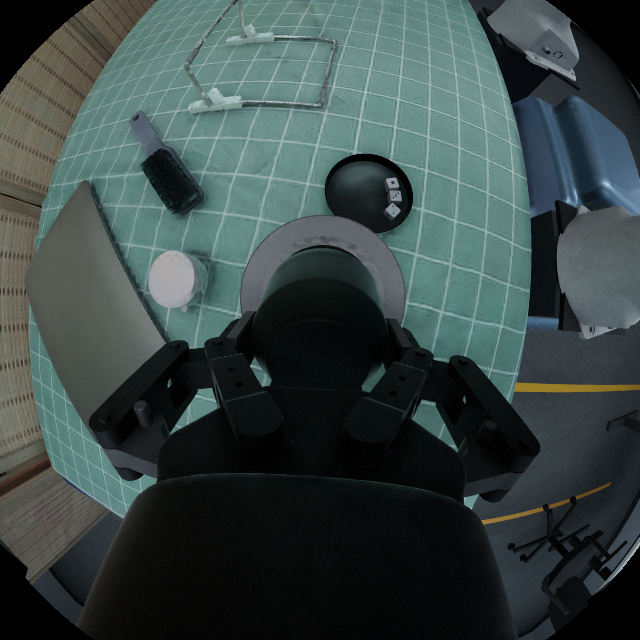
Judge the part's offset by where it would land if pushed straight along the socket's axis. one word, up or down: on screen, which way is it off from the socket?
down

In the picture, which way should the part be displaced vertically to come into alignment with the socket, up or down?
Up

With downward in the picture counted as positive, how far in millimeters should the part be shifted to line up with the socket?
-5.9 mm

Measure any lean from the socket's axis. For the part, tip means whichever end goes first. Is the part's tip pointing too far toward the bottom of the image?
No
